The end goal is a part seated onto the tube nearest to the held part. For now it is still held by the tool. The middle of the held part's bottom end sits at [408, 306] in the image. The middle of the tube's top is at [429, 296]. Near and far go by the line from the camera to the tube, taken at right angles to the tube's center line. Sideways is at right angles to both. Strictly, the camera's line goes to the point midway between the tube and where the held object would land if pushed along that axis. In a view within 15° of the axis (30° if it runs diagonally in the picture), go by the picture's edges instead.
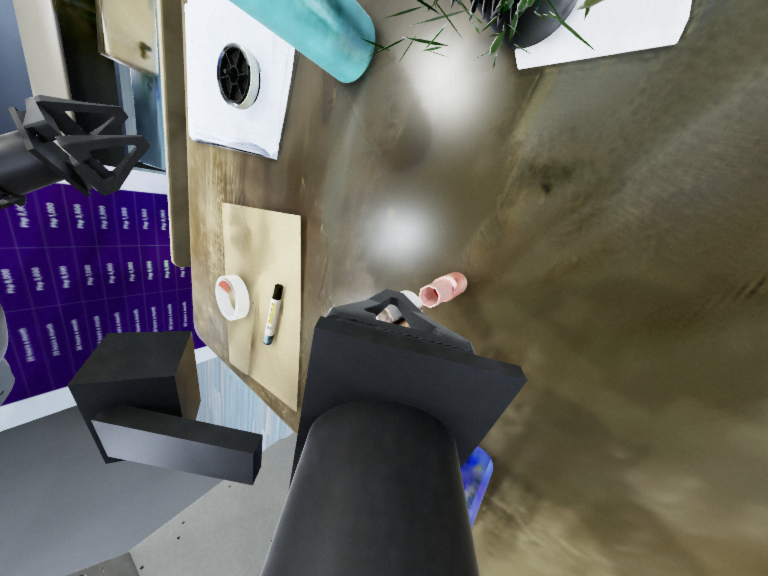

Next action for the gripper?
Swing the part's tail end 9° closer to the camera, pivoting on its leading end. Shift the part 0.19 cm closer to the camera. Then guide it straight on.
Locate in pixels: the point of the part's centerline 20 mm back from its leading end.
[392, 314]
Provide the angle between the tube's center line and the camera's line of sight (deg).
26
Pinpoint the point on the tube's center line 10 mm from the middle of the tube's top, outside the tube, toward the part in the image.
[424, 298]
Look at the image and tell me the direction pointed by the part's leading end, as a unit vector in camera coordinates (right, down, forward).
[0.65, -0.22, 0.73]
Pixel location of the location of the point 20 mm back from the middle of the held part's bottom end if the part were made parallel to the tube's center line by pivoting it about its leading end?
[395, 313]
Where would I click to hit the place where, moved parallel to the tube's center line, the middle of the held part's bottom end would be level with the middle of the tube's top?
[427, 297]
